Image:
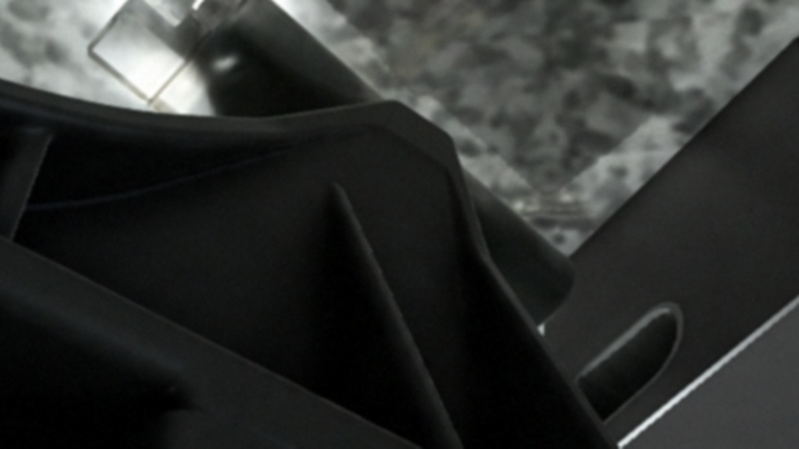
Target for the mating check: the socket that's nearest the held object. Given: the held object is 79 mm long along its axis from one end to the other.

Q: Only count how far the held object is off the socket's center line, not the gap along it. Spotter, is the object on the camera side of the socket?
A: No

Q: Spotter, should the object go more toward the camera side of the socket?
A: Yes

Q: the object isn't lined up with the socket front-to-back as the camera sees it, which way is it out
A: back, away from the camera

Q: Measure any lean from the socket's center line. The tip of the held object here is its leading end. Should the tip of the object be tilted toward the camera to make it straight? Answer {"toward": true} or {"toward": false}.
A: {"toward": true}

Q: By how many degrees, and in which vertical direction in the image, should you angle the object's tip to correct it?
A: 6° up

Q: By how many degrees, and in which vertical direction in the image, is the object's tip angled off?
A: 6° down
